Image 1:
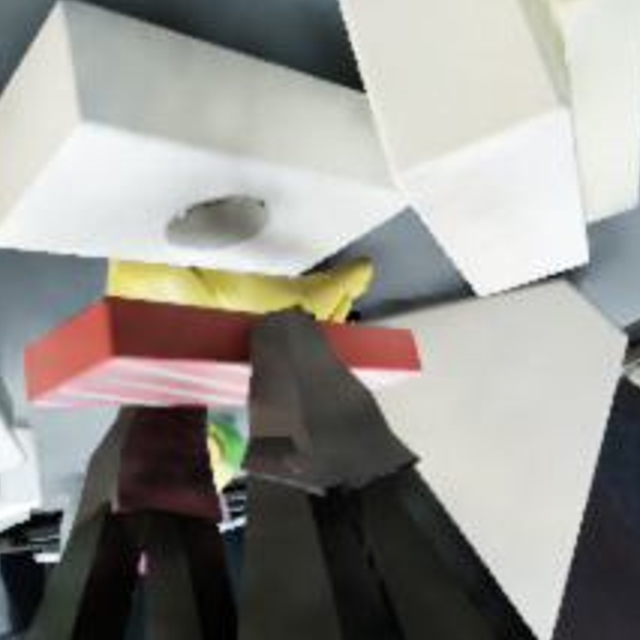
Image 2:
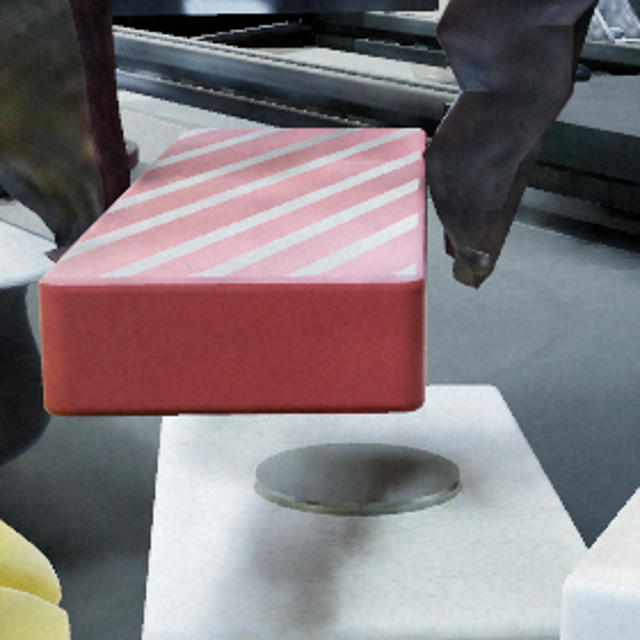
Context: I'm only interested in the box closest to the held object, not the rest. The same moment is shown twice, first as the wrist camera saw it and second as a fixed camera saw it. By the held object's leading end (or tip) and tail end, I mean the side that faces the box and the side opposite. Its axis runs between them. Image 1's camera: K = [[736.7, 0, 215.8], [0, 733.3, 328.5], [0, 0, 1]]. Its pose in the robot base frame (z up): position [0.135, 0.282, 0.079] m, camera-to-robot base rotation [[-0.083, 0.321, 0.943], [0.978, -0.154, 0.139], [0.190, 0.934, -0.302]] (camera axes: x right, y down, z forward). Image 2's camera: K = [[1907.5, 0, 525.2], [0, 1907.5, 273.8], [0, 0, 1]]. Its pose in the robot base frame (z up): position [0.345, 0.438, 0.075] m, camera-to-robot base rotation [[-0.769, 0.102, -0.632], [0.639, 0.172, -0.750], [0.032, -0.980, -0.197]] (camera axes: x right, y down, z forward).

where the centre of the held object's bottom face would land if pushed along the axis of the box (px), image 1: (222, 249)
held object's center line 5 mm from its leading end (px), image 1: (247, 364)
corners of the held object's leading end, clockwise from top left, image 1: (16, 349), (105, 292), (415, 329), (322, 364)
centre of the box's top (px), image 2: (360, 472)
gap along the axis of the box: 17.7 mm
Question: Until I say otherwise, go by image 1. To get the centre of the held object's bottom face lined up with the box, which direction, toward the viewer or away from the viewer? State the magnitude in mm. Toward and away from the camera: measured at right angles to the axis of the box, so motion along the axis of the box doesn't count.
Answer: toward, 9.8 mm
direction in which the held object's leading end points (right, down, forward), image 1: [-0.17, -0.94, 0.28]
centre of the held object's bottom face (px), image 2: (278, 294)
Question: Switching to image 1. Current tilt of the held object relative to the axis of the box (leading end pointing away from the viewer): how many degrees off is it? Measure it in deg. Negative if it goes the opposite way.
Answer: -1
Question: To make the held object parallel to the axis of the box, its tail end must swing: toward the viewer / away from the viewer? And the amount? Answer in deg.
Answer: toward, 1°
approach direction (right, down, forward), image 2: [-0.03, 0.98, 0.20]
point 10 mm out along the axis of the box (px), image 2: (361, 364)
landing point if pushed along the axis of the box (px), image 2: (277, 494)
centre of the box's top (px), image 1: (219, 227)
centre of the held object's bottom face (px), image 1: (241, 337)
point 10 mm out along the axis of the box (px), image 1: (231, 279)
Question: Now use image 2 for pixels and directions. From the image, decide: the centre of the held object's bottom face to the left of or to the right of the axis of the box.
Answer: left
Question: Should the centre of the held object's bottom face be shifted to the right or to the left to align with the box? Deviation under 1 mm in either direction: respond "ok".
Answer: right
